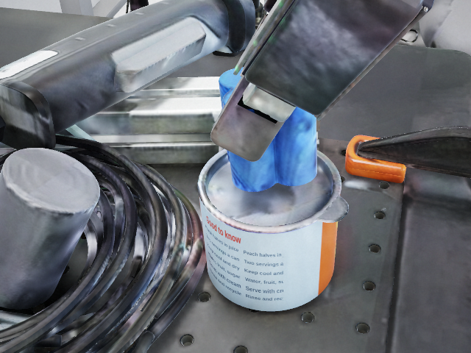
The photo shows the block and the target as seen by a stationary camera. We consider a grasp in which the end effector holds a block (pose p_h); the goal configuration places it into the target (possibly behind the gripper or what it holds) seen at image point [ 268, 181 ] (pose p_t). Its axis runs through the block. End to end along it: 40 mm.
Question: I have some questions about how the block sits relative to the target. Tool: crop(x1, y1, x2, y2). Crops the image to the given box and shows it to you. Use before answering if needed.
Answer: crop(120, 60, 380, 320)
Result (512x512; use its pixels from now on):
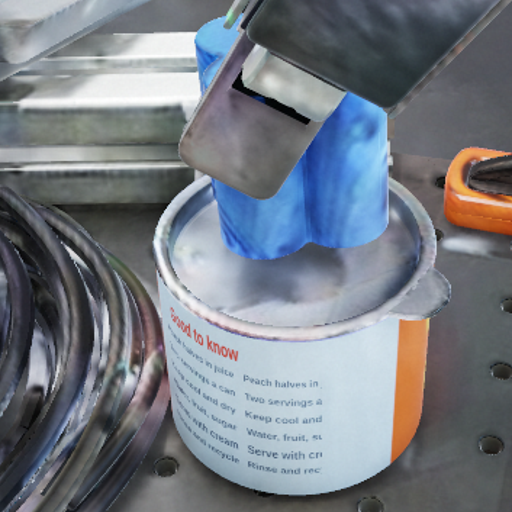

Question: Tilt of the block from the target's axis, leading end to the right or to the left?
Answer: right

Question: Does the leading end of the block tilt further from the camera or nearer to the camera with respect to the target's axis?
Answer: nearer

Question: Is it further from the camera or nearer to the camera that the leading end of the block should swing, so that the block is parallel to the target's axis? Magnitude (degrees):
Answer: further, 3 degrees
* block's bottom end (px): (298, 205)
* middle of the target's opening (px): (293, 238)
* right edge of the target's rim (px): (420, 238)
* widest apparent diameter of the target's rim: 251 px
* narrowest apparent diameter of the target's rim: 162 px
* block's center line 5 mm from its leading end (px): (297, 186)
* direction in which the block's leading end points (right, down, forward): [0.09, 0.80, 0.59]
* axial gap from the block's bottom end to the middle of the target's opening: 9.5 mm
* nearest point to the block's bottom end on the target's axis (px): (293, 205)
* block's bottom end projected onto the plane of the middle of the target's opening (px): (298, 237)
